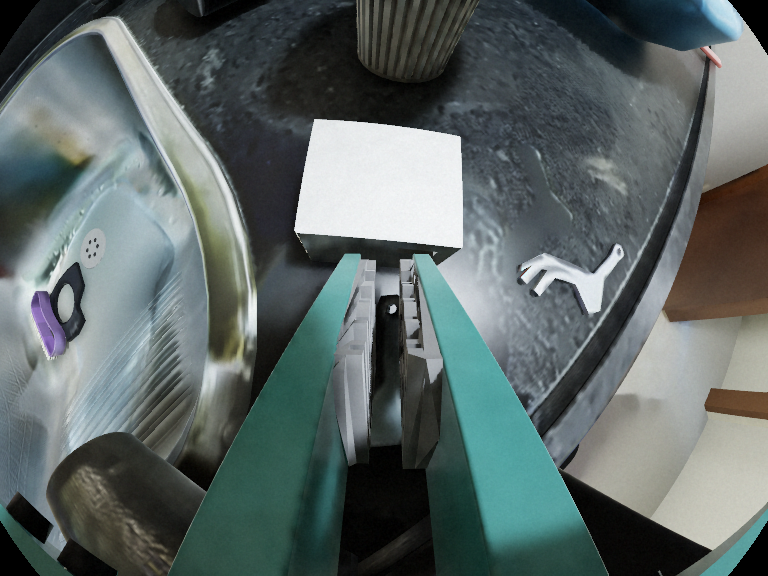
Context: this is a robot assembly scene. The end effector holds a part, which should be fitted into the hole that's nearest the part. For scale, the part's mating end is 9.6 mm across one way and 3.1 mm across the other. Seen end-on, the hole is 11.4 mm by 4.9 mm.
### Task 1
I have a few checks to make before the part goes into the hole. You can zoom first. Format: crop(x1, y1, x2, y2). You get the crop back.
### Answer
crop(310, 190, 520, 400)
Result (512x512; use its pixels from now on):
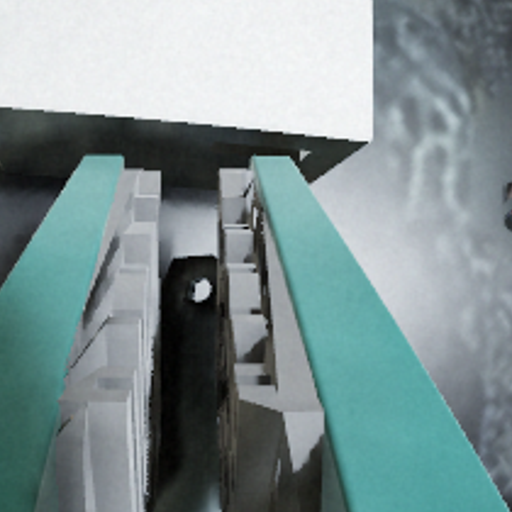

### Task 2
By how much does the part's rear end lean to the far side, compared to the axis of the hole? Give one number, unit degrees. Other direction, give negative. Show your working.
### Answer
If it were straight, the part would be seen about 83° from end-on
It's seen about 84° from end-on
Its rear end leans 84 - 83 = 1° to the far side, so its leading end points to the near side
=> 1

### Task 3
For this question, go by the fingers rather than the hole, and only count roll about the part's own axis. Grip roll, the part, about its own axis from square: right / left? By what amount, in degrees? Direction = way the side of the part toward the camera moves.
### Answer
13 deg left

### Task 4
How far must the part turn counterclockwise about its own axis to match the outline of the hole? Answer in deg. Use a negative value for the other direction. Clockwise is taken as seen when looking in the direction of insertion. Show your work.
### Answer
Across its leading end, its midline runs from x=173, y=254 to x=232, y=256
Matched to the hole, that would run from x=173, y=252 to x=232, y=257
So it's rolled about 19° counterclockwise
=> -19

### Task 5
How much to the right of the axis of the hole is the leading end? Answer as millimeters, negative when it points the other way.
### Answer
-5.8

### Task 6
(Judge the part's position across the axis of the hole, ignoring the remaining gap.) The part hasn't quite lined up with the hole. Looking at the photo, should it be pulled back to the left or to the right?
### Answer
It should be pulled back to the right.

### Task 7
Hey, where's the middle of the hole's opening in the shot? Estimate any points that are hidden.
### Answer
x=258, y=151

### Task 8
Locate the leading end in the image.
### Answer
x=203, y=255

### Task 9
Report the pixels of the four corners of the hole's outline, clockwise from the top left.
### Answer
x=214, y=141, x=310, y=151, x=299, y=161, x=208, y=151

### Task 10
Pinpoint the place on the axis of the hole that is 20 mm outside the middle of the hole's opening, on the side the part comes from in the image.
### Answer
x=249, y=320

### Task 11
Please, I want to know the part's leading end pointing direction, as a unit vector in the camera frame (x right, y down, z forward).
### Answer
[0.07, -0.99, 0.13]

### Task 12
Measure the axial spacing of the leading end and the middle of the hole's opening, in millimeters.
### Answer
12.7

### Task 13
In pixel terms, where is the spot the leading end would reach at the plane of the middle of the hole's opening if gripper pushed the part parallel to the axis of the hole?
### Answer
x=209, y=148
